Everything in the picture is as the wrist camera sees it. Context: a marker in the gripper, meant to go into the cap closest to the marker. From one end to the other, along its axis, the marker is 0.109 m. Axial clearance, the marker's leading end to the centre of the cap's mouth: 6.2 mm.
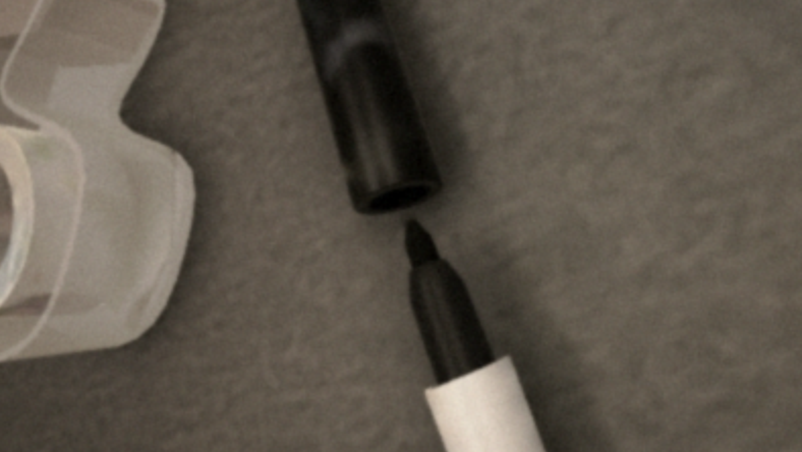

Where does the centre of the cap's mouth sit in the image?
(400, 198)
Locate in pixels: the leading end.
(410, 221)
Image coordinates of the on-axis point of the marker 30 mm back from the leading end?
(488, 421)
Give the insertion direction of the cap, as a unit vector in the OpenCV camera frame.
[-0.33, -0.93, 0.15]
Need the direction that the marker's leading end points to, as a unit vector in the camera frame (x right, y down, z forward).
[-0.38, -0.91, 0.13]
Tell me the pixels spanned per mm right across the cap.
6.4
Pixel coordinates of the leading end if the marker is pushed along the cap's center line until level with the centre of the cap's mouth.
(397, 181)
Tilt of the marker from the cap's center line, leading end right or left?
left
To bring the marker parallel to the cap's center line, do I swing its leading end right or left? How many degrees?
right, 3°
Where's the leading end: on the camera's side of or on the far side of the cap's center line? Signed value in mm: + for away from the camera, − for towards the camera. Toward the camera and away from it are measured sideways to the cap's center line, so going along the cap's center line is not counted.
-8.7
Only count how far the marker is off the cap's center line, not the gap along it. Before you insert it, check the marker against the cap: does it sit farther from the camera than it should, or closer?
Closer
